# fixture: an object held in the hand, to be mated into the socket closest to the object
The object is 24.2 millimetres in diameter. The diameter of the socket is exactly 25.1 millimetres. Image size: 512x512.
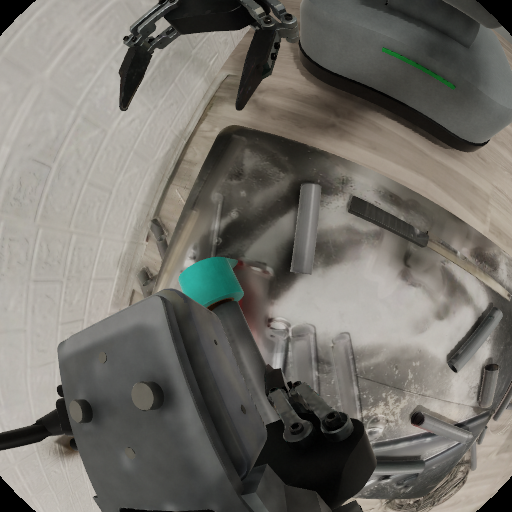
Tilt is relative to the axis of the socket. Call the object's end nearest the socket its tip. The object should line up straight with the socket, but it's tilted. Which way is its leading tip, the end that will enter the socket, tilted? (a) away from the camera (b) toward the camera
a
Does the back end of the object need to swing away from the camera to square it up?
Yes
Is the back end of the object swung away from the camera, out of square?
No
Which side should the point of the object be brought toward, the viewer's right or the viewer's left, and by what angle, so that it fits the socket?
The viewer's left, 3°
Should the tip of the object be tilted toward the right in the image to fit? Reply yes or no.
no
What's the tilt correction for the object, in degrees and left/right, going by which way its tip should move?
3° left
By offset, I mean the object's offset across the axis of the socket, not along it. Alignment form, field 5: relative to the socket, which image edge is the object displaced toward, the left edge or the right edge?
Right edge
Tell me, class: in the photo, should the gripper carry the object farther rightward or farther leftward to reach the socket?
It should carry it farther leftward.
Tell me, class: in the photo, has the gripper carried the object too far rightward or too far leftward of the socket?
It has carried it too far rightward.
